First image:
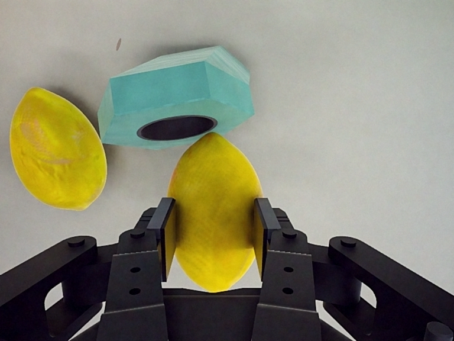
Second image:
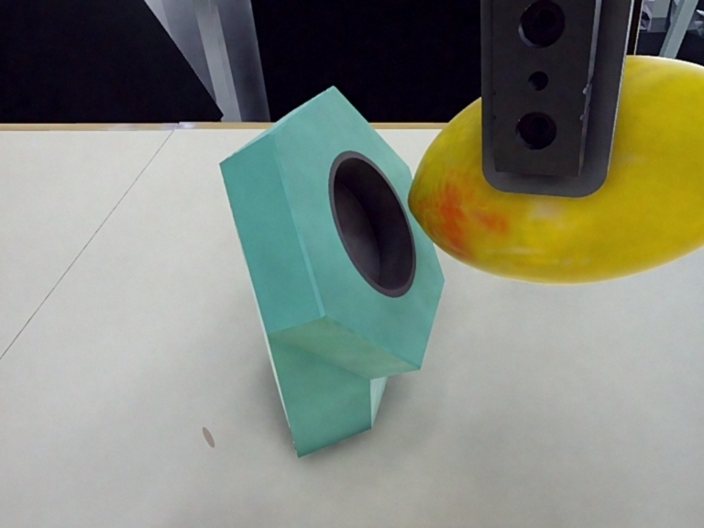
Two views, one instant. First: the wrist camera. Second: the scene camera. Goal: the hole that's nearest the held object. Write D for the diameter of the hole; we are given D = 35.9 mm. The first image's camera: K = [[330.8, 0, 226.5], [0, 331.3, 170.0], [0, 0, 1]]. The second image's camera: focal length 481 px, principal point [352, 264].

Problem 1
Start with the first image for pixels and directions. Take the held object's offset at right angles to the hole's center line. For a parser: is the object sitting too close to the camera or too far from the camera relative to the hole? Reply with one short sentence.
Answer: It is too far from the camera.
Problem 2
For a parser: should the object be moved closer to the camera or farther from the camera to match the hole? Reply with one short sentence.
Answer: It should be moved closer to the camera.
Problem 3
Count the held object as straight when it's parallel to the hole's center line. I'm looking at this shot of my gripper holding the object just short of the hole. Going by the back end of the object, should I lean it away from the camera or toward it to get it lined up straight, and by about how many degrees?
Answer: Toward the camera, 10°
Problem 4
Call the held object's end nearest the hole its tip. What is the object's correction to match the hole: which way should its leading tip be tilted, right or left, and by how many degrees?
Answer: Left, 8 degrees
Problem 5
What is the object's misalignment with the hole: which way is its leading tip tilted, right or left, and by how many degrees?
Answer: Right, 8 degrees
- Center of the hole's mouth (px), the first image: [178, 129]
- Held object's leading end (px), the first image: [212, 131]
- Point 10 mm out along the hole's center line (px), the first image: [181, 148]
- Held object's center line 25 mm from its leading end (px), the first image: [213, 181]
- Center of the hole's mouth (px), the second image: [377, 222]
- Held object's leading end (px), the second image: [409, 204]
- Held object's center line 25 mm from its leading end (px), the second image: [497, 189]
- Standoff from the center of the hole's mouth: 0.0033 m
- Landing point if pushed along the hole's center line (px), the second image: [399, 208]
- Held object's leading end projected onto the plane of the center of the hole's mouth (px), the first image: [210, 125]
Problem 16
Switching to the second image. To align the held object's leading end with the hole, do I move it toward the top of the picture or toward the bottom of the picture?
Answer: Down
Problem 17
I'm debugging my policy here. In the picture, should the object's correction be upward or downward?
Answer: Downward
